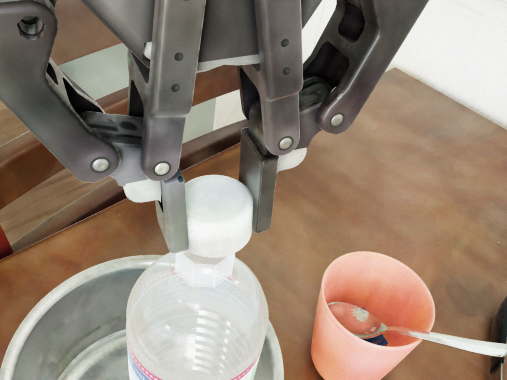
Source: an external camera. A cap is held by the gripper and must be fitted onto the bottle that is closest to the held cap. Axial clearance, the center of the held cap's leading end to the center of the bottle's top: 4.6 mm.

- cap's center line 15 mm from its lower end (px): (214, 201)
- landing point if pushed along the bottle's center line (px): (212, 237)
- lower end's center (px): (213, 229)
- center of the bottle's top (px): (206, 243)
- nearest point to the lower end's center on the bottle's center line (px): (207, 236)

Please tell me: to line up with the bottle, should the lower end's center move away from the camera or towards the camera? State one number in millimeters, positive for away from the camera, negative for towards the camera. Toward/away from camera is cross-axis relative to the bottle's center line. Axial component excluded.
-4

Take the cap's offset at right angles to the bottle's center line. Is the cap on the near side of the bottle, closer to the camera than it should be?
No

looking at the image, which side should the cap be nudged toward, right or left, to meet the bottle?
left

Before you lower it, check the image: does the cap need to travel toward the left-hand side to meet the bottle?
Yes
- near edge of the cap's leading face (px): (210, 258)

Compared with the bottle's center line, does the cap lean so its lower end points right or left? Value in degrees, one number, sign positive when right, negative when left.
5

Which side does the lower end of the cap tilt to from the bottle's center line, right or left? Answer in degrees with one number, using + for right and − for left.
5
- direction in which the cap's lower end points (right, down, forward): [-0.05, 0.76, 0.65]

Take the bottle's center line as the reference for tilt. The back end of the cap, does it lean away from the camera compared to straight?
Yes

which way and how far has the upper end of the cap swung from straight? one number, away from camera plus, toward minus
+3°
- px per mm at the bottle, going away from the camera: 1.9
